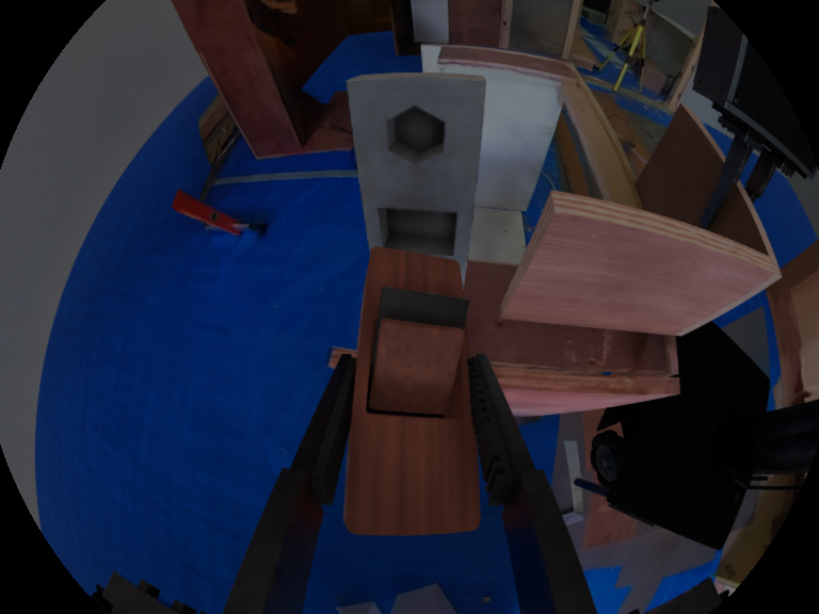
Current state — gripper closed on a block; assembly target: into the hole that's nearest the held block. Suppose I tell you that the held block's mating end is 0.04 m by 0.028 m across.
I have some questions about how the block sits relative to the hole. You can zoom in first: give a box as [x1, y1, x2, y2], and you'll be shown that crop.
[110, 150, 570, 610]
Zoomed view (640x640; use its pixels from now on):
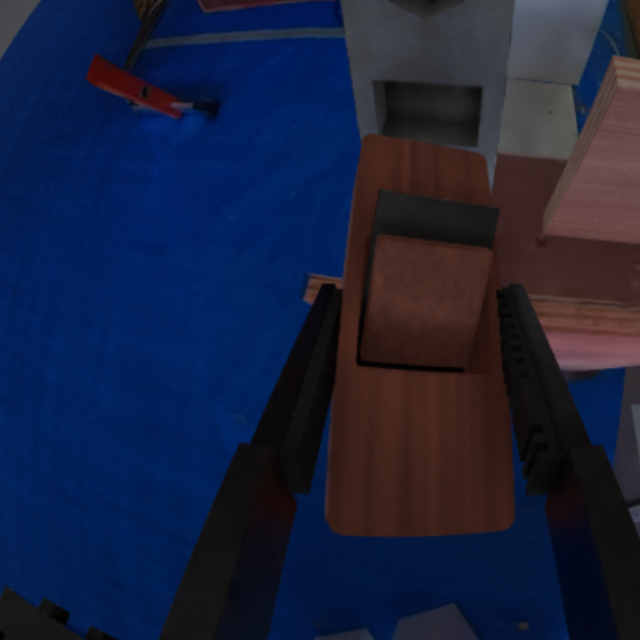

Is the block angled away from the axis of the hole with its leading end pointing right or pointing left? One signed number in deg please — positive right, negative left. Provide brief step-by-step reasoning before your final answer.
Leading end at [416, 171]
50 mm back along its center line: [414, 309]
If it were straight, that would be at [386, 301]
The difference has a component of 29.7 px right
At about 3.69 px/mm, that's 29.7 / 3.69 = 8.0 mm
Its tail end leans asin(8.0 / 50) = 9° that way, so its leading end points left
Answer: -9

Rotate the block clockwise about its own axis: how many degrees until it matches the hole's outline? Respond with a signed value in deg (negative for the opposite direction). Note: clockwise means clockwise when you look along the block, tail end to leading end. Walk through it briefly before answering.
Across its leading end, its midline runs from [357, 162] to [471, 180]
Matched to the hole, that would run from [358, 172] to [474, 170]
So it's rolled about 15° clockwise
Answer: -15

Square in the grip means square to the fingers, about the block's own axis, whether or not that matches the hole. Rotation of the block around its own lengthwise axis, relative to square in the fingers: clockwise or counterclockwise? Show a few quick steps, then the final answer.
Across its leading end, its midline runs from [357, 162] to [471, 180]
Square in the fingers, that would run from [358, 172] to [474, 171]
So it's rolled about 14° clockwise
Answer: clockwise

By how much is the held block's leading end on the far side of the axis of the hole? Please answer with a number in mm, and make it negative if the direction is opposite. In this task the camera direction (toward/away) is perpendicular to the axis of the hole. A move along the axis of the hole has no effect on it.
3.0

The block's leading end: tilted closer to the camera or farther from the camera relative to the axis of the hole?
closer

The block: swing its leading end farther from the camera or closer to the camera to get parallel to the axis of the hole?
farther

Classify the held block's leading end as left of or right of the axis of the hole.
right
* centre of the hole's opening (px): [427, 114]
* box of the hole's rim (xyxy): [372, 79, 482, 147]
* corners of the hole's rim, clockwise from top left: [372, 79], [482, 86], [477, 147], [378, 139]
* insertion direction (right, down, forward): [0.16, -0.76, 0.63]
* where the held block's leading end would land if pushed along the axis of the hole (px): [428, 120]
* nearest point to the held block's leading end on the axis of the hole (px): [414, 164]
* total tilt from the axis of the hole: 10 deg
